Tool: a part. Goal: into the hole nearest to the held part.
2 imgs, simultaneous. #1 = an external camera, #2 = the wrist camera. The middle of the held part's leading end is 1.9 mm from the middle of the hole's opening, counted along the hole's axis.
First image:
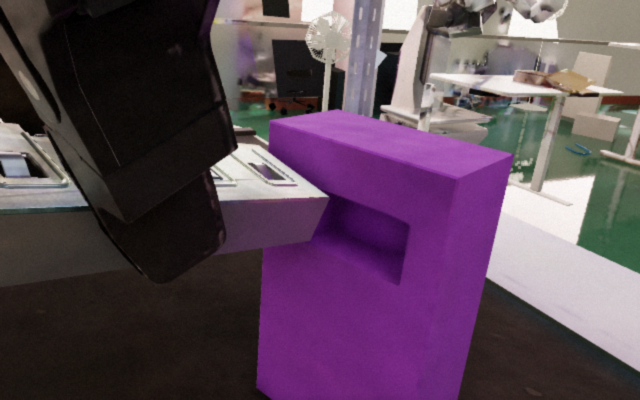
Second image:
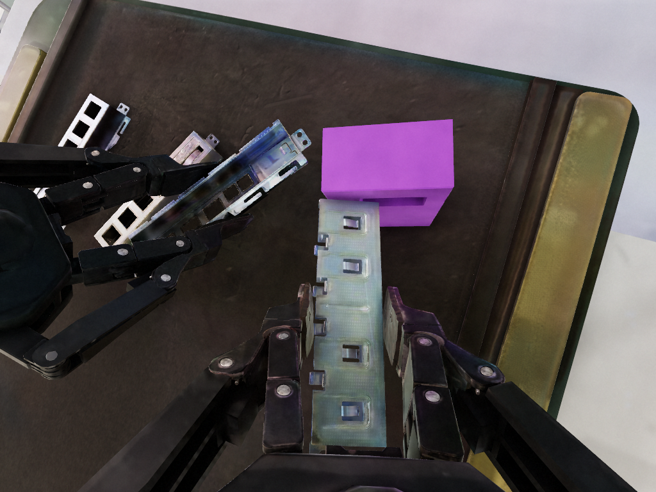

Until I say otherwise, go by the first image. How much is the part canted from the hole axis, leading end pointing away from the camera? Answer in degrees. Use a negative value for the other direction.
8
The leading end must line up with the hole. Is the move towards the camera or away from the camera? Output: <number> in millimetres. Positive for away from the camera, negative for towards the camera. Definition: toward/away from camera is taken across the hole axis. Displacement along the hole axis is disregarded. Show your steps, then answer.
The first image: leading end at [285, 191], hole at [351, 232]
The second image: leading end at [347, 204], hole at [392, 202]
Let g be the gap along the axis, d the offset away from the first image's camera, and s the offset downward in the first image
s ≈ -17.7 mm
In the first image it looks 12.7 mm out along the axis: 0.67 g + 0.74 d + 0.07 s = 12.7
In the second image it looks 0.5 mm out along the axis: 0.97 g + 0.14 d + 0.2 s = 0.5
Solving: g = 1.7 mm, d = 17.3 mm
Final answer: -17.3
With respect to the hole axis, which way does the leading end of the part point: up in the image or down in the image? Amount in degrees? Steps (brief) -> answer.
Leading end at [285, 191]
50 mm back along its center line: [136, 196]
If it were straight, that would be at [131, 238]
The difference has a component of 35.7 px up in the image
At about 4.45 px/mm, that's 35.7 / 4.45 = 8.0 mm
Its rear end leans asin(8.0 / 50) = 9° that way, so its leading end points down in the image
Final answer: 9° down
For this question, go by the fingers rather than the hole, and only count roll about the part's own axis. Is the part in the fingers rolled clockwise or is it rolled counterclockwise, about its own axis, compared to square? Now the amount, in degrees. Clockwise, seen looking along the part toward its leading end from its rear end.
4° clockwise
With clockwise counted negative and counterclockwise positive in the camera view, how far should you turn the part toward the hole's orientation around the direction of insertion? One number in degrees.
+14°
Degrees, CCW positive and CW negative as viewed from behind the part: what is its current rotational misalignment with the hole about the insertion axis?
-14°
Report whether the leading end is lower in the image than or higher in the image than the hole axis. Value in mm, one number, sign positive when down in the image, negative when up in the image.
-17.7
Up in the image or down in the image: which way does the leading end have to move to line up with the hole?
Down
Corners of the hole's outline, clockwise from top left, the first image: [306, 183], [410, 222], [399, 287], [302, 241]
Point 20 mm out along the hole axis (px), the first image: [302, 254]
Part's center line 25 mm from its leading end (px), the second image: [346, 247]
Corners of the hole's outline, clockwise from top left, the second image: [358, 198], [427, 196], [423, 205], [361, 206]
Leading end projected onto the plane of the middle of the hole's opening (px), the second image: [347, 200]
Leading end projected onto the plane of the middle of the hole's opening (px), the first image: [290, 190]
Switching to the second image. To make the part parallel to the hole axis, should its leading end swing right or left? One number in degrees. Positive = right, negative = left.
0
